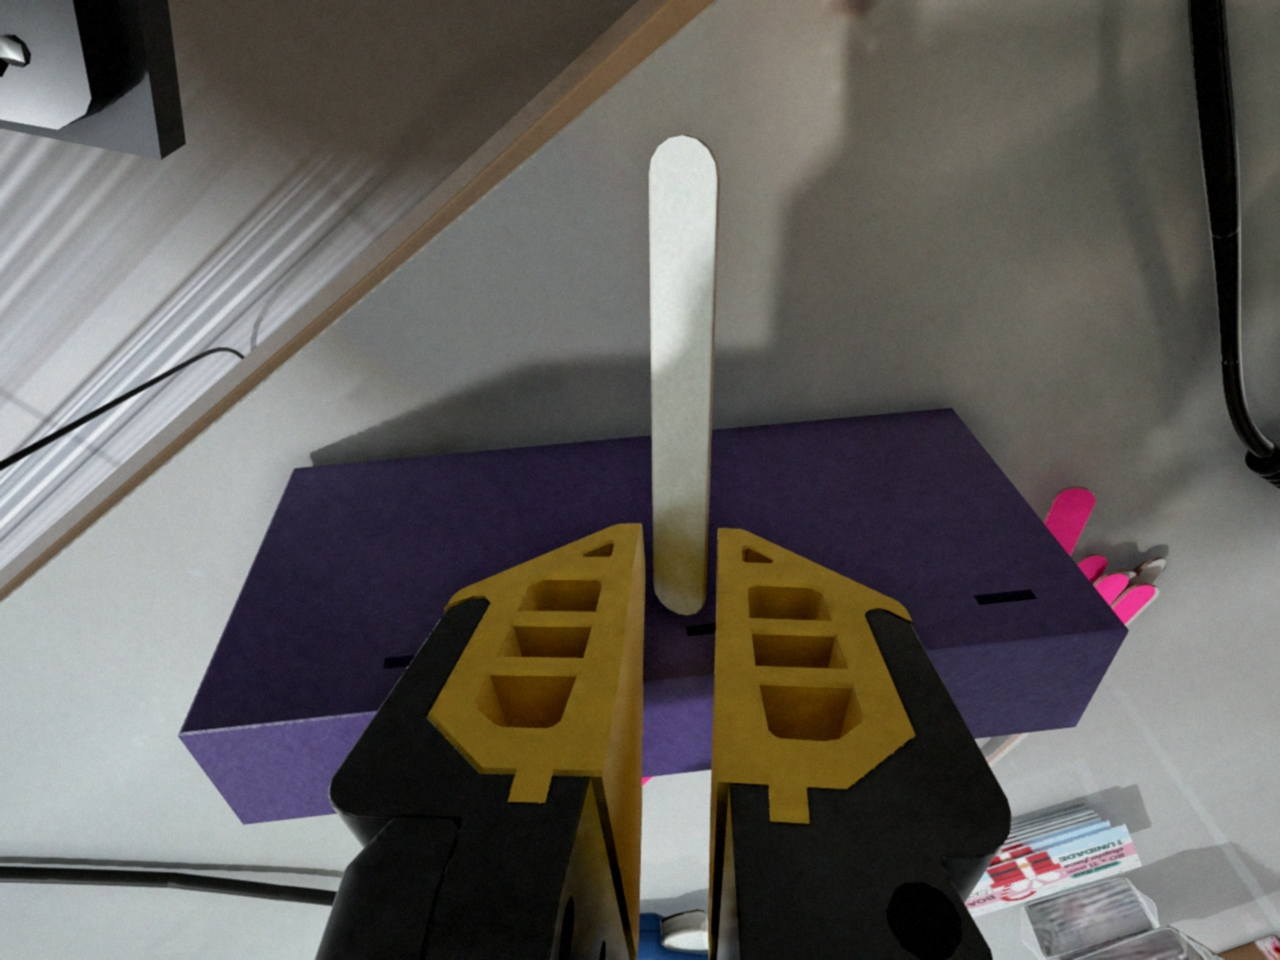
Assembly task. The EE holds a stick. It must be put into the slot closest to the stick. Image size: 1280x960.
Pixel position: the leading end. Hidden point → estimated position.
x=679, y=611
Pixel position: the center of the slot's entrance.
x=716, y=627
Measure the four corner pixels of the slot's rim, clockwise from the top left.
x=685, y=626, x=745, y=619, x=748, y=629, x=687, y=636
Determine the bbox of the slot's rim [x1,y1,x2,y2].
[685, 619, 748, 636]
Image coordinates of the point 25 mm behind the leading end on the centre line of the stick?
x=680, y=498
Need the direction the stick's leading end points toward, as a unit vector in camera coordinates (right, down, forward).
[0.02, 0.86, 0.51]
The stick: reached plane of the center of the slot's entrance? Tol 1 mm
No
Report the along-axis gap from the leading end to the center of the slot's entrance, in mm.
3.9
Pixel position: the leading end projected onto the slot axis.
x=717, y=613
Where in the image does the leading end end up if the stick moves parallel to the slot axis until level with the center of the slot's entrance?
x=679, y=625
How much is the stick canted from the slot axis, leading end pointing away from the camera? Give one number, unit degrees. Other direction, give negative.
-8
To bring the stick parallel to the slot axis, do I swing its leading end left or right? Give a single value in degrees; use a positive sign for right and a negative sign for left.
1
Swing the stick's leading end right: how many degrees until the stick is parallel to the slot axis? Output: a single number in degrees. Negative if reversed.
1
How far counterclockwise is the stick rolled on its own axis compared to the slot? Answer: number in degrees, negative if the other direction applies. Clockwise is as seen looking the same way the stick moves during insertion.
-34
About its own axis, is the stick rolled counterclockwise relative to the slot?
No
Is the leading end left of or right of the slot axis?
Left
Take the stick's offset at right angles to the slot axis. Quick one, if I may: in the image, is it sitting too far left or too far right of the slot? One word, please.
left
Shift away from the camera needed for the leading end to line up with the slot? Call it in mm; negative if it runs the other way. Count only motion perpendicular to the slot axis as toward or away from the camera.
-0.2
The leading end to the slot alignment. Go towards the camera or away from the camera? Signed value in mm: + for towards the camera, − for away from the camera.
0.2
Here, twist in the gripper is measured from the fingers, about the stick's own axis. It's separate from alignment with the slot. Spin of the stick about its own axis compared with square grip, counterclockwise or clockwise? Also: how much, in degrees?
24° clockwise
